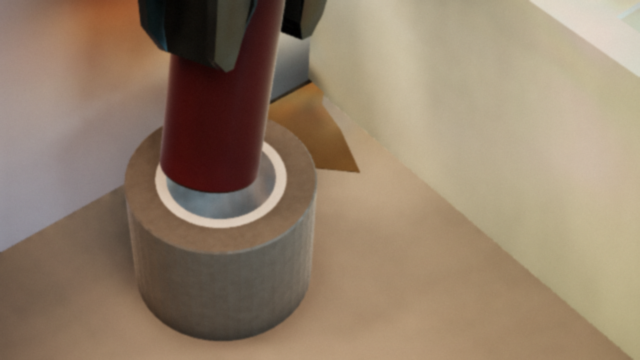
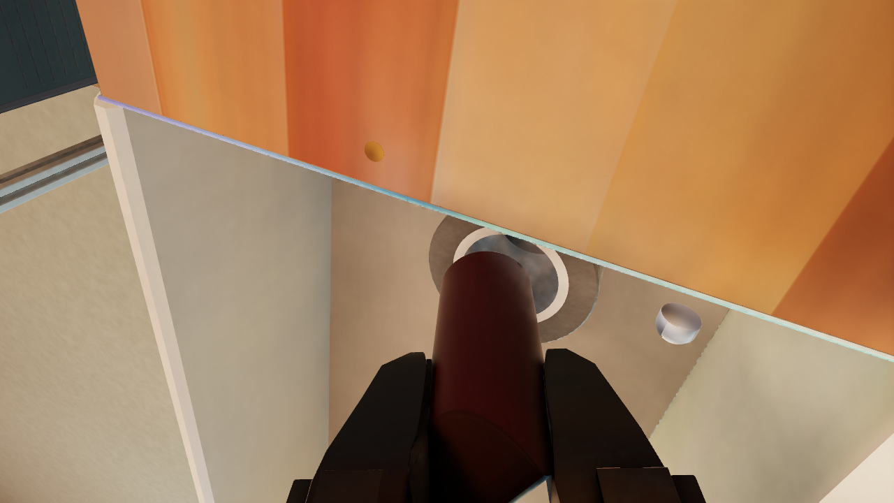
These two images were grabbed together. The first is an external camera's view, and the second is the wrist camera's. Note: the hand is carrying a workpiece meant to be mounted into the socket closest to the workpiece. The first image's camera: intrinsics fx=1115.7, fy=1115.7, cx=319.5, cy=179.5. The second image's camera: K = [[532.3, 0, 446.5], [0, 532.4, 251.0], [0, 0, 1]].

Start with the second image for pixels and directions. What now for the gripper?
Swing the workpiece's tail end 15 deg left and 12 deg away from the camera, pivoting on its leading end. Shift the workpiece 4.5 mm right and 1.9 mm toward the camera. Then guide it straight in.
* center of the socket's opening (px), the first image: (221, 176)
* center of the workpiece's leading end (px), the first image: (209, 167)
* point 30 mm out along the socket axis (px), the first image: (218, 100)
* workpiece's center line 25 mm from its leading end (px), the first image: (219, 85)
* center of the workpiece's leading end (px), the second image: (485, 289)
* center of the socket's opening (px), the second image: (508, 277)
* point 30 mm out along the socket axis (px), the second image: (478, 340)
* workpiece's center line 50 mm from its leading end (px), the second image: (488, 410)
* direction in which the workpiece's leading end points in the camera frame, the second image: [0.05, -0.46, 0.89]
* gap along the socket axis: 7.9 mm
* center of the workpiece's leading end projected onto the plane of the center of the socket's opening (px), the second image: (493, 275)
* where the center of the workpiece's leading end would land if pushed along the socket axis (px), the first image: (210, 187)
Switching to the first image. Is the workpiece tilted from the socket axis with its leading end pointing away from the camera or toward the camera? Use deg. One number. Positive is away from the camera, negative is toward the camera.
-17
